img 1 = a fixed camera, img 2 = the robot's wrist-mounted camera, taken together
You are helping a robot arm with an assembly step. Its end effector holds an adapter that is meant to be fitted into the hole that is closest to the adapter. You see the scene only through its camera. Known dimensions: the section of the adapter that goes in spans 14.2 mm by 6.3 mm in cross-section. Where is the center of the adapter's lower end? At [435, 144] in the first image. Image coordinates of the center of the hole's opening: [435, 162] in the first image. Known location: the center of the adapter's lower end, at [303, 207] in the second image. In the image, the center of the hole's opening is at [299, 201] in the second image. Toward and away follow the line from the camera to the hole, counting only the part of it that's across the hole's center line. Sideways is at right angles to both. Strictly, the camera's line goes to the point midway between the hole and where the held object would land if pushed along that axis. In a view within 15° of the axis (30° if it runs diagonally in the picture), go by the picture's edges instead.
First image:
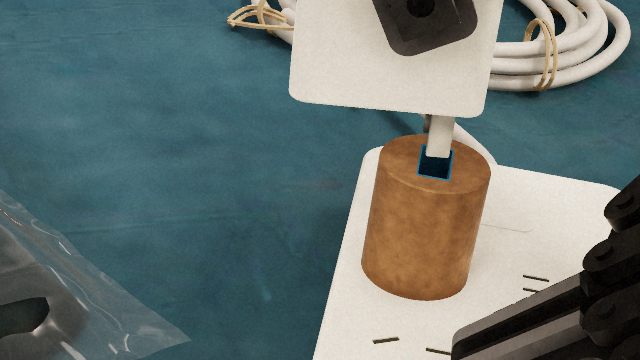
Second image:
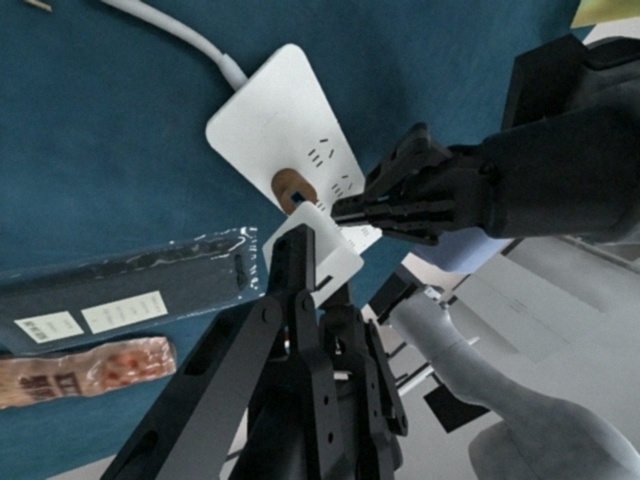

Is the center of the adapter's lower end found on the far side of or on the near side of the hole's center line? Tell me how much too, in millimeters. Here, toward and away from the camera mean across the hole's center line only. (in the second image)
far side, 2.4 mm
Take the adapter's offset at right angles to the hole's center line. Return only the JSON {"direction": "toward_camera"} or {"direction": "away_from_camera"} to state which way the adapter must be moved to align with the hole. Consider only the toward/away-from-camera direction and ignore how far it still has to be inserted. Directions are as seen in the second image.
{"direction": "toward_camera"}
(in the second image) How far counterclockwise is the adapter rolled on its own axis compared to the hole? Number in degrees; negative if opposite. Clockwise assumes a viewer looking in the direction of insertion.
+8
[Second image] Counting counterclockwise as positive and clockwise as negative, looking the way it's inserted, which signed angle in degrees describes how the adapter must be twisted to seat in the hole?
-8°
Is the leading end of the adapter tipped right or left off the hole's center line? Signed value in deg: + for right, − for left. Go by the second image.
+2
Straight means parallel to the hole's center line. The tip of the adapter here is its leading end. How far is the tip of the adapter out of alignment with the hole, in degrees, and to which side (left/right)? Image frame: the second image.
2 degrees, right
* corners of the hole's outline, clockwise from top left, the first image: [422, 145], [452, 150], [448, 179], [417, 173]
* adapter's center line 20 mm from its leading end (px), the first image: [446, 78]
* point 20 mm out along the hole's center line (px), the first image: [448, 97]
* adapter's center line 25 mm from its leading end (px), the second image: [314, 224]
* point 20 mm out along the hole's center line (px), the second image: [308, 213]
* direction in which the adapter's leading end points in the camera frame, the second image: [-0.38, -0.60, 0.70]
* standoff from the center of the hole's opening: 6.5 mm
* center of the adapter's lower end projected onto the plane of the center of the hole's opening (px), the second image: [300, 203]
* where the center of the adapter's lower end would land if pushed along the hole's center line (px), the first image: [431, 165]
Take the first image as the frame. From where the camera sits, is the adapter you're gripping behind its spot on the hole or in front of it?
In front
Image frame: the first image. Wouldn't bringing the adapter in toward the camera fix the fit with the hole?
No
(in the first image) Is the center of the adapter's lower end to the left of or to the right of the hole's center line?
left
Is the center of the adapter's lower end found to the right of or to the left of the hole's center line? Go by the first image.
left
